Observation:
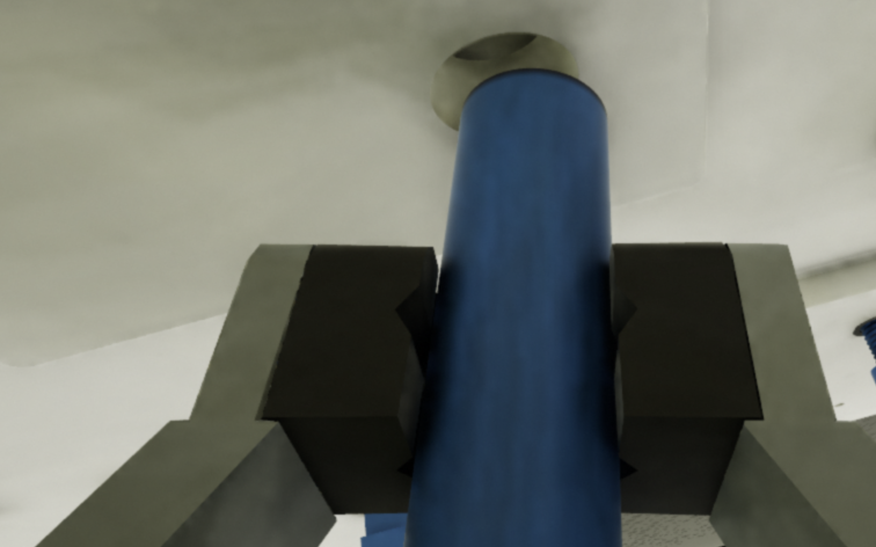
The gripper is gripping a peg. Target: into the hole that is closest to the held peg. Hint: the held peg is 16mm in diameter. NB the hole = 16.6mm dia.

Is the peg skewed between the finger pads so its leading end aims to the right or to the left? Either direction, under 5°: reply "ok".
ok
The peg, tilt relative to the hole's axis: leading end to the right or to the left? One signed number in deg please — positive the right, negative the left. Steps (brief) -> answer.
Leading end at (534, 119)
30 mm back along its center line: (521, 375)
If it were straight, that would be at (603, 376)
The difference has a component of 77.7 px to the left
At about 11.61 px/mm, that's 77.7 / 11.61 = 6.7 mm
Its tail end leans asin(6.7 / 30) = 13° that way, so its leading end points to the right
Final answer: 13
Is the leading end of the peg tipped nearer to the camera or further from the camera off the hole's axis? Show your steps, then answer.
If it were straight, the peg would be seen about 51° from end-on
It's seen about 46° from end-on
Its tail end leans 51 - 46 = 5° nearer to the camera, so its leading end points further from the camera
Final answer: Further
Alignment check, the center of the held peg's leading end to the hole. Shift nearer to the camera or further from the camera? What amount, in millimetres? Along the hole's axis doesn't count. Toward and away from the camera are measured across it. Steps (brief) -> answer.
Leading end at (534, 119), hole at (505, 89)
Gap along the axis ≈ 5.0 mm
Pushed straight in, it lands at (525, 86)
Its miss has a component of 1.8 px further from the camera
Scale that way ≈ 5.95 px/mm
Offset = 1.8 / 5.95 = 0.3 mm
Final answer: Nearer, 0.3 mm
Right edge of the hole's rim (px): (578, 71)
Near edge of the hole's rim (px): (491, 36)
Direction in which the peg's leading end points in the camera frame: [0.02, -0.78, 0.63]
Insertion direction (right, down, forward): [-0.21, -0.80, 0.56]
